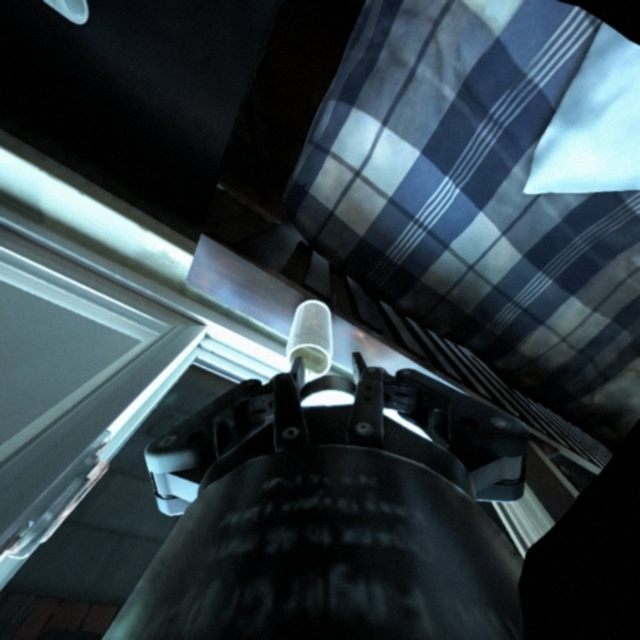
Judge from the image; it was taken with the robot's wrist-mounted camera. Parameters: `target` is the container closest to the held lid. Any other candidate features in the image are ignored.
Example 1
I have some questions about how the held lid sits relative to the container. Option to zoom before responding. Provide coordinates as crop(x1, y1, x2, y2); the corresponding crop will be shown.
crop(250, 300, 400, 450)
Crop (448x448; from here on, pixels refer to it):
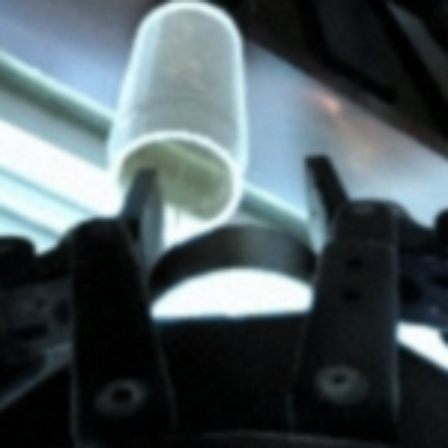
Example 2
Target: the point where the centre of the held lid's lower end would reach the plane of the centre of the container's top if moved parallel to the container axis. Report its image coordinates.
(235, 195)
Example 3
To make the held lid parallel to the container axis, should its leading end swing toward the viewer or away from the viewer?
Toward
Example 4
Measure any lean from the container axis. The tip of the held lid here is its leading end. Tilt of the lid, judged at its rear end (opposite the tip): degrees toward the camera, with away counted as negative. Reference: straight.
3°
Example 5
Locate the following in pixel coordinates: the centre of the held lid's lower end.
(239, 295)
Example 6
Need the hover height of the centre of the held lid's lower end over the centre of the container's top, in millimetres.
34.9
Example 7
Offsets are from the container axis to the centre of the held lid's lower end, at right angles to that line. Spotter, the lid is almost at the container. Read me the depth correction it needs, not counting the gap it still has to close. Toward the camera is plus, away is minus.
+2.7 mm
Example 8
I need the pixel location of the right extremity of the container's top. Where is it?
(243, 188)
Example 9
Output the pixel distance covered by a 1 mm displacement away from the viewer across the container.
2.7
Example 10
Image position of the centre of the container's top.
(175, 186)
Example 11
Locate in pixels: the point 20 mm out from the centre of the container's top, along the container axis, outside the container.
(170, 238)
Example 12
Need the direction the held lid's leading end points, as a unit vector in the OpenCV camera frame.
[0.01, -0.44, 0.90]
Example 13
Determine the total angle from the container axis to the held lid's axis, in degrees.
3
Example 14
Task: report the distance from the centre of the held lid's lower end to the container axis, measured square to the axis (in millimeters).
17.5
